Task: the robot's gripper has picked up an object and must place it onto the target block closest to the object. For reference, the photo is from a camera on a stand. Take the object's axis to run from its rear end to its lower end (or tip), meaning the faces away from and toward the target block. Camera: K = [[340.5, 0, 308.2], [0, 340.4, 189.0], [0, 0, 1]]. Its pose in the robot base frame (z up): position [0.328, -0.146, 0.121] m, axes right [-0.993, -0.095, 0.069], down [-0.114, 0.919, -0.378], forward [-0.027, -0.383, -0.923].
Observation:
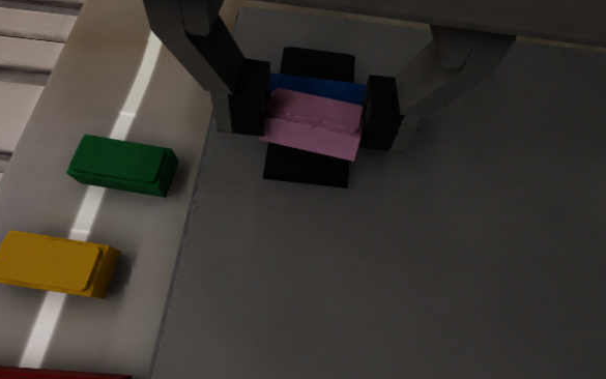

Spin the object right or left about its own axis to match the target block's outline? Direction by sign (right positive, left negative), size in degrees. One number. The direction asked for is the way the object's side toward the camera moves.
+9
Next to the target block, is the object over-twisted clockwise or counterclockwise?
clockwise
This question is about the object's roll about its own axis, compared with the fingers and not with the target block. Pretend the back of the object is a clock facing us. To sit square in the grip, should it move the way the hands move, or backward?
It should move backward, 10°.
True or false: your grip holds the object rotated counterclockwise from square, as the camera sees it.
False
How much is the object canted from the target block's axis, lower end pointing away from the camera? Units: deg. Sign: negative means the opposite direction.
-20
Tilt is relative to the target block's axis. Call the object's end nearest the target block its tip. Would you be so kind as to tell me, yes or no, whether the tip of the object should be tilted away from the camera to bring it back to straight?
Yes
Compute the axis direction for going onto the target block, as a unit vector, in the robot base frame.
[0.00, 0.00, -1.00]
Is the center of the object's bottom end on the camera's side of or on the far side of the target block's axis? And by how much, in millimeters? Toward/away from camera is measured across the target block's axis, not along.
camera's side, 21 mm
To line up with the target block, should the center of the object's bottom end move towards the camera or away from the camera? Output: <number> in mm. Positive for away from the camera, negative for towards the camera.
+21
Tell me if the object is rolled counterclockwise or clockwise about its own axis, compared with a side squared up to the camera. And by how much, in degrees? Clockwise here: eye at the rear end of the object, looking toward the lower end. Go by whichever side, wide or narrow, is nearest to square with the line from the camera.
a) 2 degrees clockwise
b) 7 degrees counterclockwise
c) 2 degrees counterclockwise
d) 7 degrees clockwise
d
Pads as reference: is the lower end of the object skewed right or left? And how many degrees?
0 degrees
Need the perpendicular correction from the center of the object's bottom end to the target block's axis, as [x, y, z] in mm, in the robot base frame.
[0.0, -21.4, 0.0]
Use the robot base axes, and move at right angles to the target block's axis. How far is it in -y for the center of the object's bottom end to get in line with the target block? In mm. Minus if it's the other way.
+21
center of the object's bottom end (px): [311, 135]
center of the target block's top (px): [315, 92]
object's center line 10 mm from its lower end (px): [314, 111]
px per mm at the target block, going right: 2.7
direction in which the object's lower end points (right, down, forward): [-0.11, 0.67, 0.73]
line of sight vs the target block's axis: 38 degrees
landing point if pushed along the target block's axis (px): [310, 141]
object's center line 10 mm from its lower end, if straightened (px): [313, 119]
